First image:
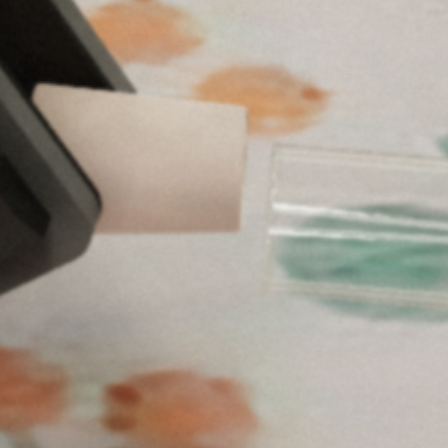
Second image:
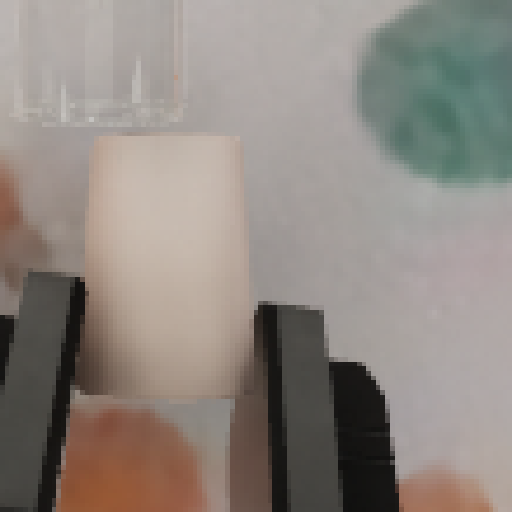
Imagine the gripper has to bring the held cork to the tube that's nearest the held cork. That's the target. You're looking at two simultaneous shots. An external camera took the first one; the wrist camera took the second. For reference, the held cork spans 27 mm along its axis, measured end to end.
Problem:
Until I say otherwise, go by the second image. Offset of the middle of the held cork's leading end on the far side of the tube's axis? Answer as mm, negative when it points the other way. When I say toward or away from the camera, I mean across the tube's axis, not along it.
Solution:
-11.2
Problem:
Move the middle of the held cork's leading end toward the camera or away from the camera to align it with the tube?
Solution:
away
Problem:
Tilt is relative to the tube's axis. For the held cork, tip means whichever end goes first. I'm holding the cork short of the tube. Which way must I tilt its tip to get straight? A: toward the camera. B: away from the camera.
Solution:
B
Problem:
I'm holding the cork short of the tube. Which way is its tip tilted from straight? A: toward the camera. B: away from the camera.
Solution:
A
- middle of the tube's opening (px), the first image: [266, 218]
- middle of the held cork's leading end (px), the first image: [245, 169]
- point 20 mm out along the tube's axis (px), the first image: [112, 205]
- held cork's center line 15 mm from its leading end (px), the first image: [126, 164]
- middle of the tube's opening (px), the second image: [98, 117]
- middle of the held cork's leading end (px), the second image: [167, 137]
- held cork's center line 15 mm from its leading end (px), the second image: [166, 278]
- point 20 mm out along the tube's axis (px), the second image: [98, 293]
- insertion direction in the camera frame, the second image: [0.00, -1.00, -0.03]
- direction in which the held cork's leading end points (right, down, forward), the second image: [0.01, -1.00, -0.07]
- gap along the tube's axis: 3.3 mm
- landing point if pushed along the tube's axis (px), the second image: [167, 106]
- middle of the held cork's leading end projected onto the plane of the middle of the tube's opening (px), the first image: [271, 171]
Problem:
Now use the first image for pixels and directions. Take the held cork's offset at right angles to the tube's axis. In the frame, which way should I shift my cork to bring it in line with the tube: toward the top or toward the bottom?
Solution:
bottom
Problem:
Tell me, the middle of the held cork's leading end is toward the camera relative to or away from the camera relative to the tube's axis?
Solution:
toward
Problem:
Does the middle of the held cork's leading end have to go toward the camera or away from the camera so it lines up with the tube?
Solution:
away
